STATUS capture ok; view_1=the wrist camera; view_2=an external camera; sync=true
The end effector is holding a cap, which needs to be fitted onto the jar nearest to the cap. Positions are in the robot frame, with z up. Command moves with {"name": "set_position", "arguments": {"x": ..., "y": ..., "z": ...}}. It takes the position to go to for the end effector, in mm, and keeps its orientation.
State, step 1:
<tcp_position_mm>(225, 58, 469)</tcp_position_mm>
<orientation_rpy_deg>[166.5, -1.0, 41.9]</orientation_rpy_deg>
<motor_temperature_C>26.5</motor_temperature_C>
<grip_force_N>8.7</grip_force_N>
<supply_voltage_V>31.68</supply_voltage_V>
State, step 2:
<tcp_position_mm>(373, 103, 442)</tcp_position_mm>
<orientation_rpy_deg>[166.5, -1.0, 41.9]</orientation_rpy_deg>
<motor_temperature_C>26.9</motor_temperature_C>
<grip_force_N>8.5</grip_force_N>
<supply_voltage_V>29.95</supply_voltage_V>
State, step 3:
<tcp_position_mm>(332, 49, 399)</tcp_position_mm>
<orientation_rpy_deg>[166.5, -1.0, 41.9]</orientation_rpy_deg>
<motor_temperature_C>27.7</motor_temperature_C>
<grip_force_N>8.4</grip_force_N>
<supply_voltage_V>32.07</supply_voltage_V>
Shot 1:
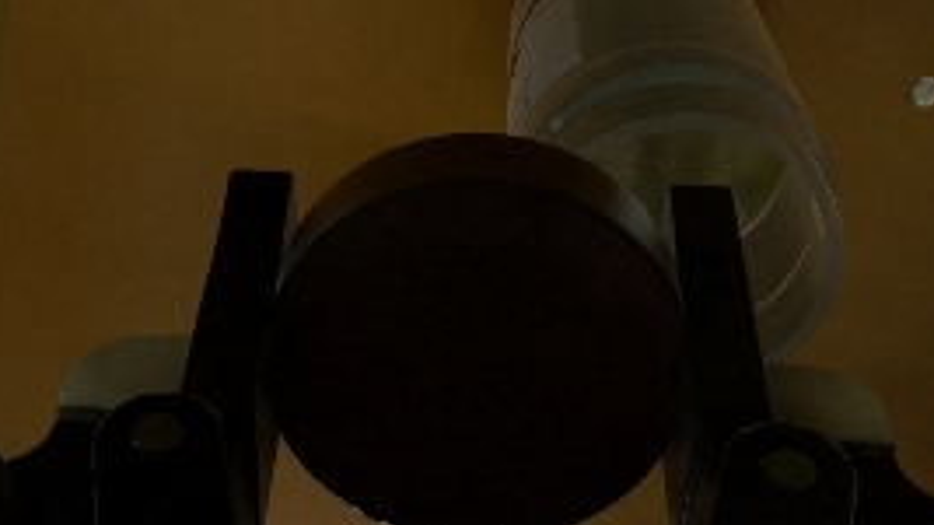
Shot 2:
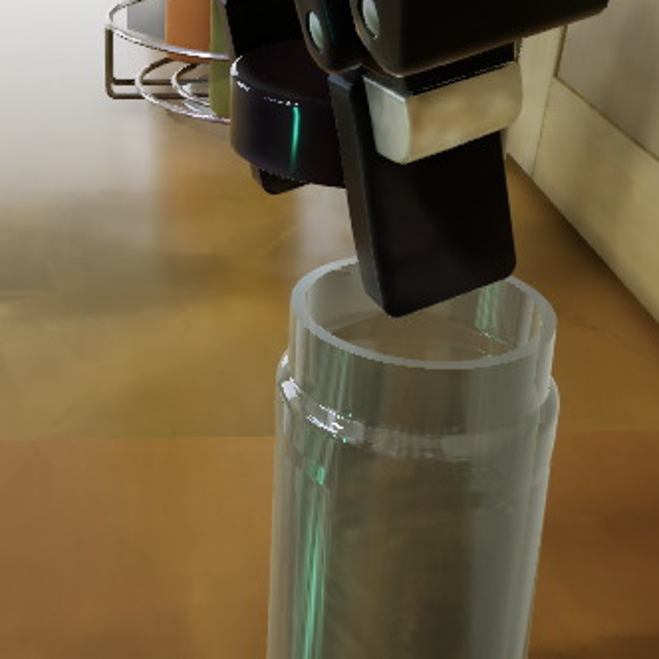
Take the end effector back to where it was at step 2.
{"name": "set_position", "arguments": {"x": 373, "y": 103, "z": 442}}
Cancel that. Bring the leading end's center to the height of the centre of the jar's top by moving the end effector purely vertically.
{"name": "set_position", "arguments": {"x": 332, "y": 49, "z": 381}}
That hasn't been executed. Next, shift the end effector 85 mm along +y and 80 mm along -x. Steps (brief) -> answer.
Now at (332, 49, 399)
Move by (-80, 85, 0)
x: 332 - 80 = 252
y: 49 + 85 = 134
z: 399 + 0 = 399
So: {"name": "set_position", "arguments": {"x": 252, "y": 134, "z": 399}}
